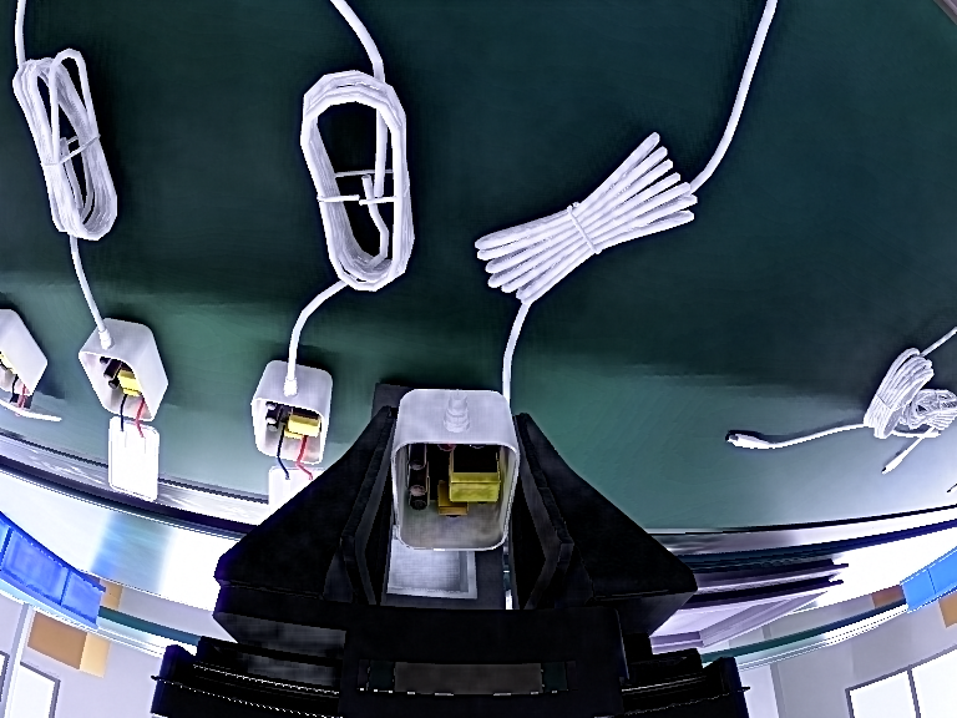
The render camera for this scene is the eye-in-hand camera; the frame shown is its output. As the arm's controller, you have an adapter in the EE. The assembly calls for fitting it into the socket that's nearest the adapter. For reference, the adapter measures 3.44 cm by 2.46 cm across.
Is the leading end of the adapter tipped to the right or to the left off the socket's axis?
Right
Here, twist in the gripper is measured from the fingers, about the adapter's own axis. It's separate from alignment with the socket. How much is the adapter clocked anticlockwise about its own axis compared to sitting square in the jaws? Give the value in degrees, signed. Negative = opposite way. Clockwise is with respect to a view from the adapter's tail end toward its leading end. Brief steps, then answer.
Across its leading end, its midline runs from (408, 521) to (492, 522)
Square in the fingers, that would run from (408, 520) to (492, 523)
So it's rolled about 1° anticlockwise
Answer: +1
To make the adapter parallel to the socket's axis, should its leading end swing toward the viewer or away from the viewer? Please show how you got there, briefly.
Leading end at (450, 522)
50 mm back along its center line: (456, 407)
If it were straight, that would be at (485, 443)
The difference has a component of 27.1 px away from the viewer
At about 3.01 px/mm, that's 27.1 / 3.01 = 9.0 mm
Its tail end leans asin(9.0 / 50) = 10° that way, so its leading end points toward the viewer
Answer: Away
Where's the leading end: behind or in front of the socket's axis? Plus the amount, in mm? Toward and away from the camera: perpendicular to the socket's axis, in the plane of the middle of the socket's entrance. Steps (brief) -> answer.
Leading end at (450, 522), socket at (422, 558)
Gap along the axis ≈ 25.9 mm
Pushed straight in, it lands at (438, 548)
Its miss has a component of 15.3 px away from the viewer
Scale that way ≈ 2.37 px/mm
Offset = 15.3 / 2.37 = 6.5 mm
Answer: Behind, 6.5 mm
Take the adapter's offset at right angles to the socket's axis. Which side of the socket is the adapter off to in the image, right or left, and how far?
Right, 4.2 mm
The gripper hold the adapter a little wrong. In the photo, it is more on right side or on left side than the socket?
Right side
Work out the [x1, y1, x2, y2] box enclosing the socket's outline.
[373, 523, 468, 592]
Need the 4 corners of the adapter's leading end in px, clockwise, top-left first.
(410, 494), (490, 496), (495, 550), (407, 550)
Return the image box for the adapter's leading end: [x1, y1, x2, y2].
[407, 494, 495, 550]
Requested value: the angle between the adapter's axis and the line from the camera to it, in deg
38°
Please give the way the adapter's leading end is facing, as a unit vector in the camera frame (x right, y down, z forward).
[-0.07, 0.84, 0.53]
